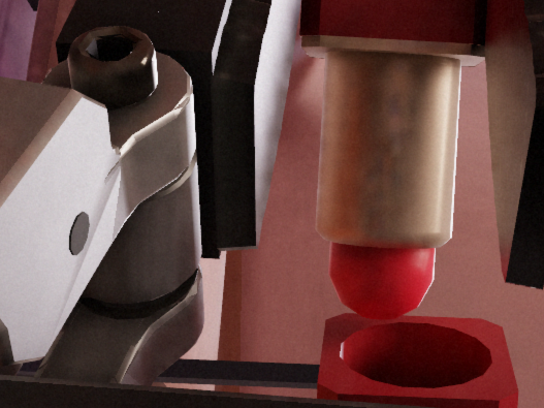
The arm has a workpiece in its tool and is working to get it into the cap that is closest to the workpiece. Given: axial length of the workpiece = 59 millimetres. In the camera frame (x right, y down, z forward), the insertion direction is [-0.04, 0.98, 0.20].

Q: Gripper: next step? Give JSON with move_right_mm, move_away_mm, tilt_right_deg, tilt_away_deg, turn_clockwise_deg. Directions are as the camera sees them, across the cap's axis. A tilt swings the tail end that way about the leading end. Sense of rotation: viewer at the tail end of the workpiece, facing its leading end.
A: {"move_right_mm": 4.3, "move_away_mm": -4.9, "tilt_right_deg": -1, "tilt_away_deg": -14, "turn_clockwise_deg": 0}

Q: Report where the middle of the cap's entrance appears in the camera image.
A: [415, 353]

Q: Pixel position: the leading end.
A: [378, 316]

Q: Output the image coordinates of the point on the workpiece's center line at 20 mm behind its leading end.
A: [388, 140]

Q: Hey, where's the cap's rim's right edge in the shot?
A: [492, 357]

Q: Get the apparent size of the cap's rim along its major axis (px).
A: 152 px

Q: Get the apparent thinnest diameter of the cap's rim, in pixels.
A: 65 px

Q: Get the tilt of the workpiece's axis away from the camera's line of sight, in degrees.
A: 81 degrees

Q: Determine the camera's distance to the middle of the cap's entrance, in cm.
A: 12.5 cm

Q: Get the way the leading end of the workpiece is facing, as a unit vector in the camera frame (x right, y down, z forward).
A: [-0.06, 1.00, -0.03]

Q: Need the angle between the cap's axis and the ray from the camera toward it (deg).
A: 65 degrees

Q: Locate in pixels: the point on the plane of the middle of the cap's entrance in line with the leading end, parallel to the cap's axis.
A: [378, 332]

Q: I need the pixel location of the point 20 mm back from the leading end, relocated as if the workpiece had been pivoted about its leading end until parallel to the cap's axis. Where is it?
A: [385, 145]
